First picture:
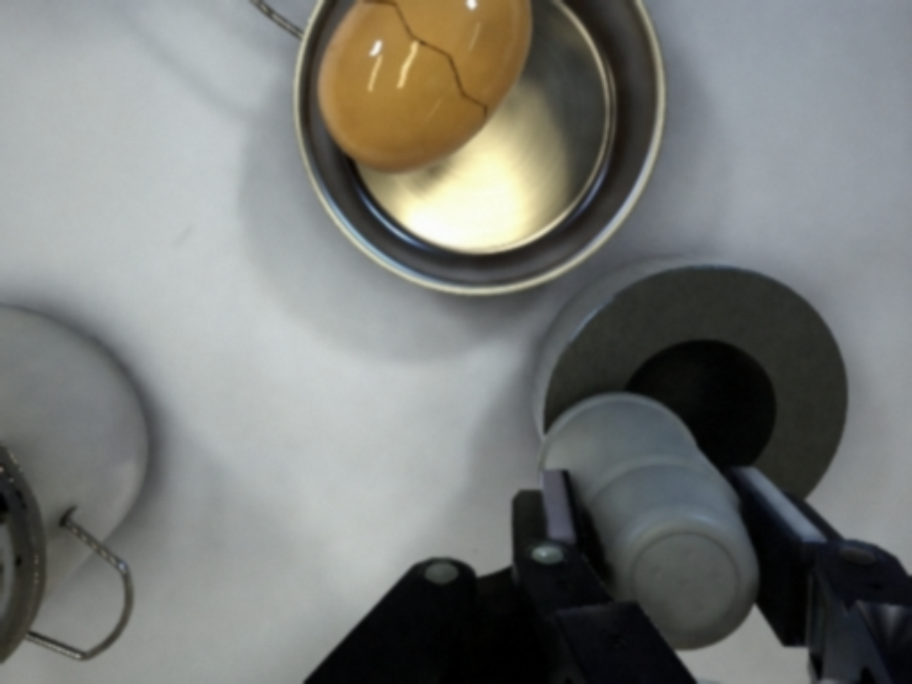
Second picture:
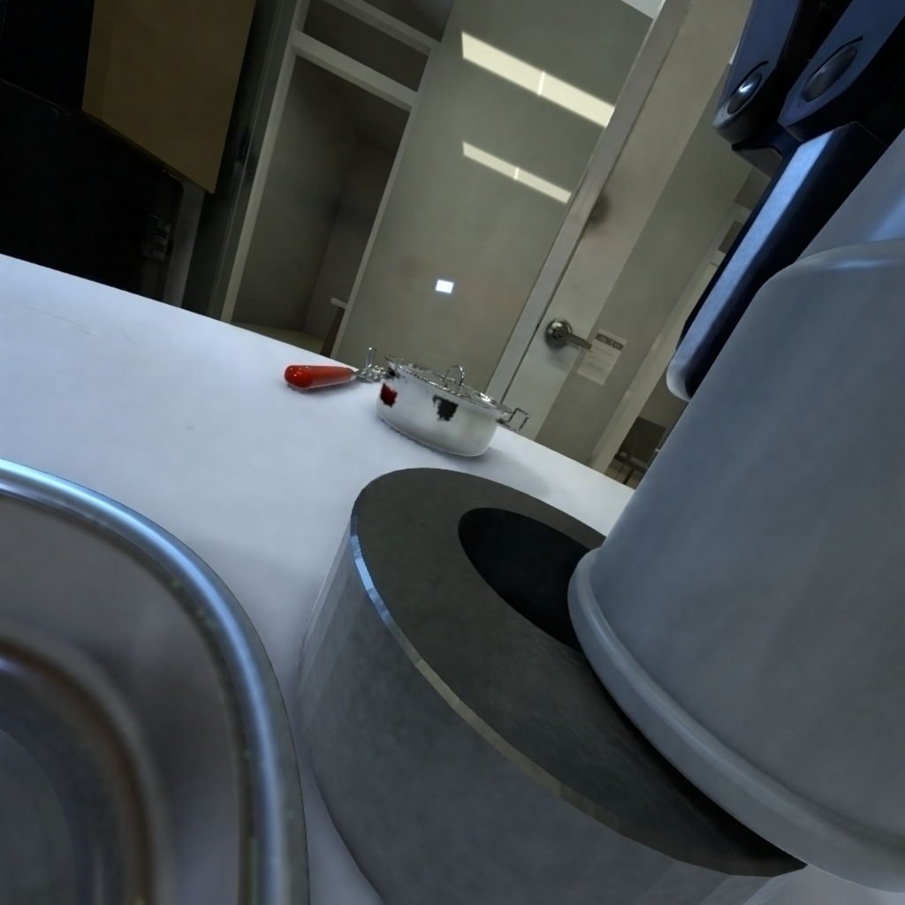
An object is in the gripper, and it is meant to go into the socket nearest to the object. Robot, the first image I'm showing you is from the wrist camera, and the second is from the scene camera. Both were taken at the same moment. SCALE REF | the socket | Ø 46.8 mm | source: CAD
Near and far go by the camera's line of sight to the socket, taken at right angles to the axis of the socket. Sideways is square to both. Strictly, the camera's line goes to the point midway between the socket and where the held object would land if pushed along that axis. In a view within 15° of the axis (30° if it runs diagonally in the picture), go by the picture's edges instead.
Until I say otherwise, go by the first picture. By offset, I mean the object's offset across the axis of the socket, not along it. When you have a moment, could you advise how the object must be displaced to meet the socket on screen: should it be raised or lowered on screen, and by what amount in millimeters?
Raised, 14.1 mm
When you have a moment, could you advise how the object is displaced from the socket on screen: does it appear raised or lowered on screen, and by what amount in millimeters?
Lowered, 14.1 mm
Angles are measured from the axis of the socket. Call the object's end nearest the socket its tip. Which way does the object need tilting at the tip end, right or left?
Left
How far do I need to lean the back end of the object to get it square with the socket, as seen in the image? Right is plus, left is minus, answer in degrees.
4.4°
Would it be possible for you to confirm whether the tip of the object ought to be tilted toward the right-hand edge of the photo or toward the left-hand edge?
It ought to be tilted toward the left-hand edge.
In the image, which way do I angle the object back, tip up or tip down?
Tip up
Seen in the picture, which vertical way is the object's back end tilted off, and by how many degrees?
Up, 7.6°
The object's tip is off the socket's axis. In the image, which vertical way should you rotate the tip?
Up
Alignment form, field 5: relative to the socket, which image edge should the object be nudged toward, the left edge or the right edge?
Right edge
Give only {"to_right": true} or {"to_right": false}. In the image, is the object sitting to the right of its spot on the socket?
{"to_right": false}
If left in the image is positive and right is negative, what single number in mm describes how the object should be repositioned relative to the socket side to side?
-23.7 mm
